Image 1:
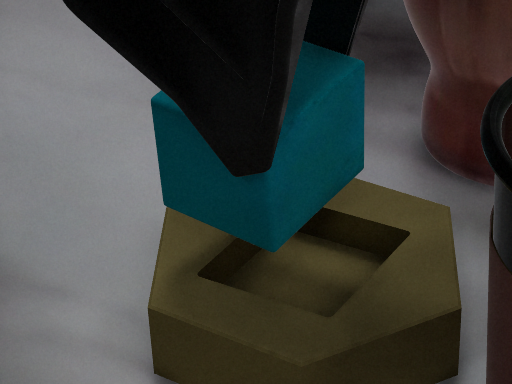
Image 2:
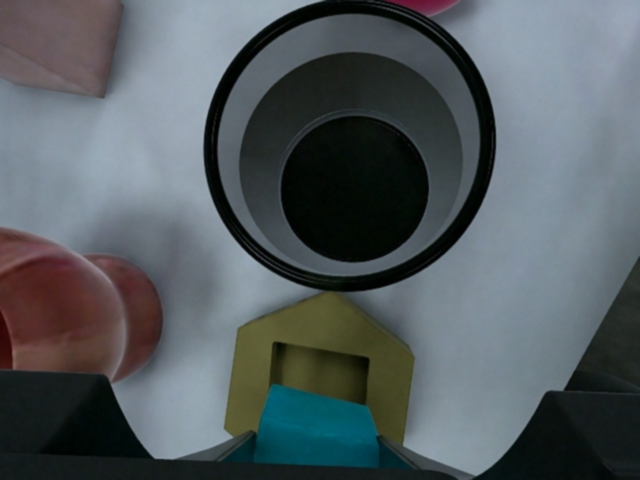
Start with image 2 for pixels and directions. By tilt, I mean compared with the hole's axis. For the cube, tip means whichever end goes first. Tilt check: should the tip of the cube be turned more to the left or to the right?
right

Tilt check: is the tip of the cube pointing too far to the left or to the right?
left

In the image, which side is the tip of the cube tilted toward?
Left

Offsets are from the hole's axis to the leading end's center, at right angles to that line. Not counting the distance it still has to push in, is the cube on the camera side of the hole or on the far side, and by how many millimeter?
On the far side, 12 mm.

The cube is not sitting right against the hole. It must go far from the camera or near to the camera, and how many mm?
Near to the camera, by 12 mm.

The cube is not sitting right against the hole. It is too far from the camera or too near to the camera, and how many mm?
Too far from the camera, by 12 mm.

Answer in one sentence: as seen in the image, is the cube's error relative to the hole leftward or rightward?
Its error is rightward.

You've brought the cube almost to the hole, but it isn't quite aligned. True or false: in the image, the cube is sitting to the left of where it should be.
False

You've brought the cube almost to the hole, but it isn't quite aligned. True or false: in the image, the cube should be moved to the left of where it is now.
True

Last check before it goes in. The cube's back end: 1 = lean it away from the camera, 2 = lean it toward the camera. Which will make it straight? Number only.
1

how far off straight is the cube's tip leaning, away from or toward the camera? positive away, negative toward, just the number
+4°

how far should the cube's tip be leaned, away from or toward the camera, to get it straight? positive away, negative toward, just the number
-4°

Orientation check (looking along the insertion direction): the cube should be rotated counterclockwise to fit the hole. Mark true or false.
True

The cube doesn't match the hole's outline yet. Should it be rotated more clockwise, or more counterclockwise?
It should be rotated more counterclockwise.

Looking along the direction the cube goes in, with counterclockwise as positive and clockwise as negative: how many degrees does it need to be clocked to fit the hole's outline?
6°
